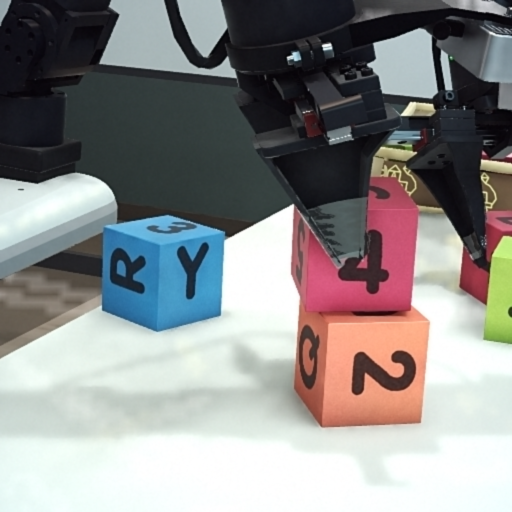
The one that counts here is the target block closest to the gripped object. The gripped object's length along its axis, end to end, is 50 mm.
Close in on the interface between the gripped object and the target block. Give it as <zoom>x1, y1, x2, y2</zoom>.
<zoom>210, 170, 500, 460</zoom>
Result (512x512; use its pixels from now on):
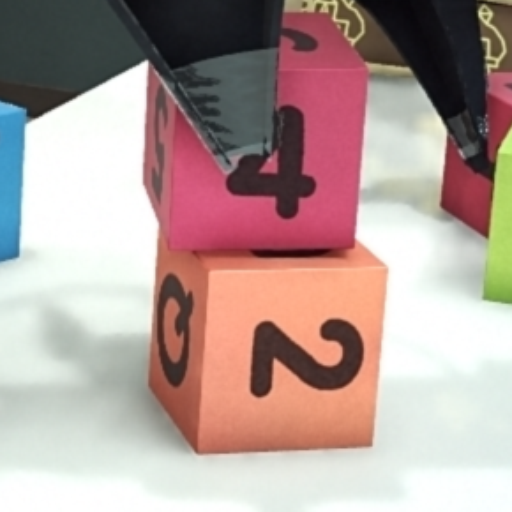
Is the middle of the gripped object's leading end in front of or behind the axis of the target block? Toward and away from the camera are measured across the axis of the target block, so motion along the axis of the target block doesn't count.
behind
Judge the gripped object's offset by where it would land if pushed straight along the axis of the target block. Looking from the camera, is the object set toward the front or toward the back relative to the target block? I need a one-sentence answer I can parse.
It is set toward the back.
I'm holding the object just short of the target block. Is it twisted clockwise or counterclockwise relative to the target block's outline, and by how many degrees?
Clockwise, 7 degrees.
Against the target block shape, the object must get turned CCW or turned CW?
CCW
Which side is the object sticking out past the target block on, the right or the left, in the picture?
left
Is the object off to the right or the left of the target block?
It's off to the left.
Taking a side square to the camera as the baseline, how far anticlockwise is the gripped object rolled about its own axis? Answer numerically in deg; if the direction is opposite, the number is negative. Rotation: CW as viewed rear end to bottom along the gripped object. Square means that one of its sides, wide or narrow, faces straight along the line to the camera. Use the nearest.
12
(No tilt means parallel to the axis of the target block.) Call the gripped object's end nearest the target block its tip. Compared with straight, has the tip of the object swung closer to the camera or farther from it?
farther
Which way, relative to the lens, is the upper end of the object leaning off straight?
Toward the lens
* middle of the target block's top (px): (270, 239)
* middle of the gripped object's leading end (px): (245, 215)
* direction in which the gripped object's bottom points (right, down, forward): [-0.03, 0.94, 0.34]
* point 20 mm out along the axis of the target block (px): (276, 168)
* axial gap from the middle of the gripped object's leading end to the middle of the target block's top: 4 mm
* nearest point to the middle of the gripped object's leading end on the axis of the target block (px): (271, 225)
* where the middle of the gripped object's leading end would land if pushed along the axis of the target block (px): (244, 228)
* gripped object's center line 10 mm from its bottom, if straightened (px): (247, 179)
